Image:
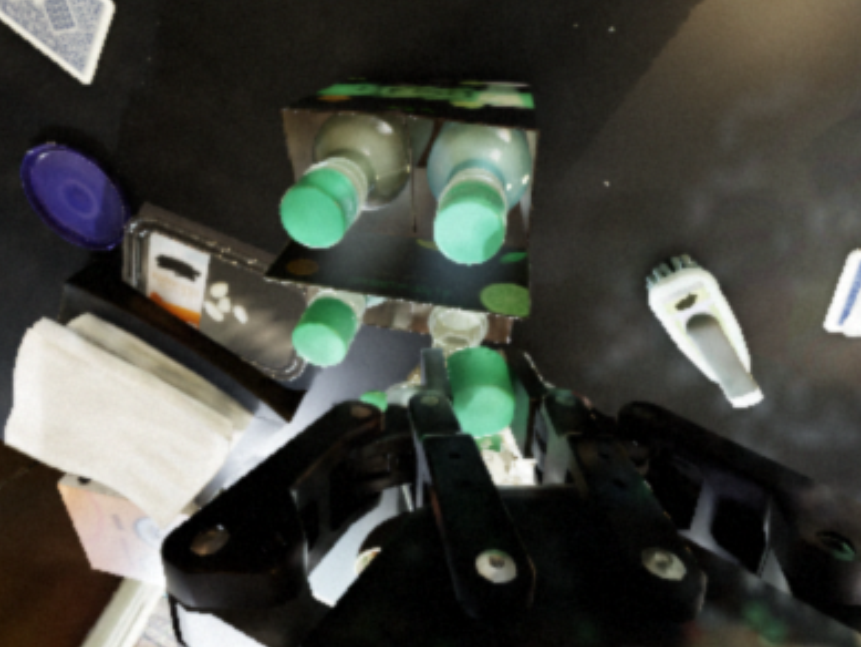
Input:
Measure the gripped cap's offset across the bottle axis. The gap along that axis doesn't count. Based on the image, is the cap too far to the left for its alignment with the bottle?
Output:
No
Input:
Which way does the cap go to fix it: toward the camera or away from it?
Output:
Away from the camera, 9.2 mm.
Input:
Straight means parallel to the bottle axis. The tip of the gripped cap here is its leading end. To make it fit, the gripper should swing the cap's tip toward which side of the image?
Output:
Right
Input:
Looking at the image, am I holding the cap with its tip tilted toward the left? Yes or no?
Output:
Yes
